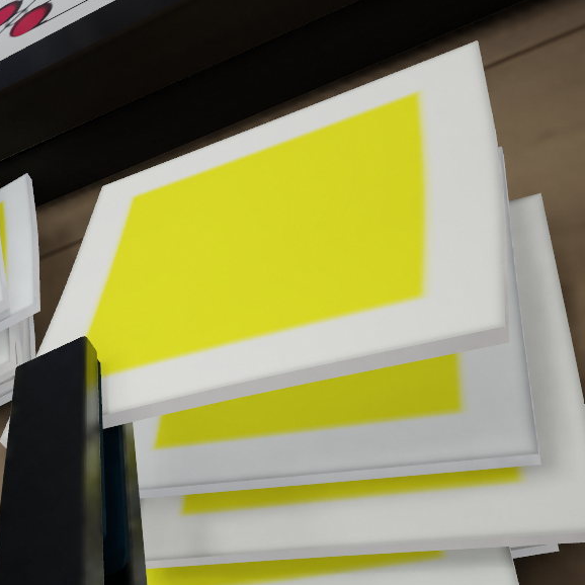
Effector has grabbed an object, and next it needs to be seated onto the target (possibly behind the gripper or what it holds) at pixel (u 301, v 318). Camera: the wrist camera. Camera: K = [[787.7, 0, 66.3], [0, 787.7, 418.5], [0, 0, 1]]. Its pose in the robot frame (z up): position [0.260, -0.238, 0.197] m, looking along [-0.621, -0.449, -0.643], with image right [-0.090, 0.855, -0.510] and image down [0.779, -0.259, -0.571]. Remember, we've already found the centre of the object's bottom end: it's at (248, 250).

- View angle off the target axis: 47°
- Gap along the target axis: 32.6 mm
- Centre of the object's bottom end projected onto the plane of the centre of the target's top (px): (291, 336)
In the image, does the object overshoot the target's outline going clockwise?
No.
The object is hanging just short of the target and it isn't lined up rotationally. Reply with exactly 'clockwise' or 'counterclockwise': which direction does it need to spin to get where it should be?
clockwise
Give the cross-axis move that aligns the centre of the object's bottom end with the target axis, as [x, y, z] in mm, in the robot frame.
[-5.3, 3.2, 0.0]
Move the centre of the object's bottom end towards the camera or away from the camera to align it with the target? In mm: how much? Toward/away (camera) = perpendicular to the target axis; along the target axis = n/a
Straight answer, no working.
4.4 mm away
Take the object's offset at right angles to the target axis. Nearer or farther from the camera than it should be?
nearer
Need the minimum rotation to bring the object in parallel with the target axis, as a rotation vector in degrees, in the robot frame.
[0, 5, 0]
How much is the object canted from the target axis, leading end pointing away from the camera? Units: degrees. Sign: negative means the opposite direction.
-5
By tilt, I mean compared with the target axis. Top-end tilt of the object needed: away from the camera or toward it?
The top end needs tilting 5° toward the camera.
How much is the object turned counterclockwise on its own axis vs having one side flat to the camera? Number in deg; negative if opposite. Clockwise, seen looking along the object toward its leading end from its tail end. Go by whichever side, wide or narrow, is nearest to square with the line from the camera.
-20
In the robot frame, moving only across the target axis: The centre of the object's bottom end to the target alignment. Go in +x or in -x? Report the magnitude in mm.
5.3 mm -x
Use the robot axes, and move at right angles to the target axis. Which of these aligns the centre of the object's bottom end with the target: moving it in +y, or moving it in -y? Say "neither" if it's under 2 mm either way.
+y
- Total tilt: 5°
